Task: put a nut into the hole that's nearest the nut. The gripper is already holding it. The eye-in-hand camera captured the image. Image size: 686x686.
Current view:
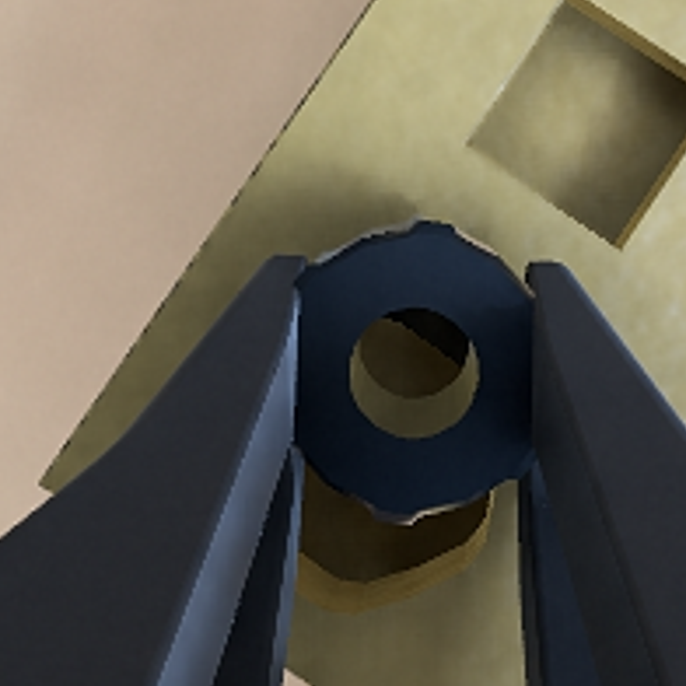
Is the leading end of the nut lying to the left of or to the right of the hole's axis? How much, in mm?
right, 4.7 mm

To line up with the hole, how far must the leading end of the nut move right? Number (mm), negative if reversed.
-4.7

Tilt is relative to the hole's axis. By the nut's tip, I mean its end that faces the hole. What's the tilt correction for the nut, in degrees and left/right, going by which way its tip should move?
3.7° right

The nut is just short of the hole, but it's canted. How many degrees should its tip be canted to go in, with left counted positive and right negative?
-3.7°

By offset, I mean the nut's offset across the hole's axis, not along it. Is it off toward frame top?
Yes

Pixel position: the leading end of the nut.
(414, 341)

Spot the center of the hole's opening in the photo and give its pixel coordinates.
(360, 463)

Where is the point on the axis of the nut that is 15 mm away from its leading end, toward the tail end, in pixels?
(414, 370)

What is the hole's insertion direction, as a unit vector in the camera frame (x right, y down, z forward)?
[0.06, 0.12, 0.99]

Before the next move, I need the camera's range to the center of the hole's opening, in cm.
12.7 cm

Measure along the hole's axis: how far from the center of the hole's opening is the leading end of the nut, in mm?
Can't tell exactly when looking along the axis: probably 0 to 12 mm. A side view would settle it.

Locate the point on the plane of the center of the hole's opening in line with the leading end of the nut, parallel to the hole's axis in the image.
(415, 338)
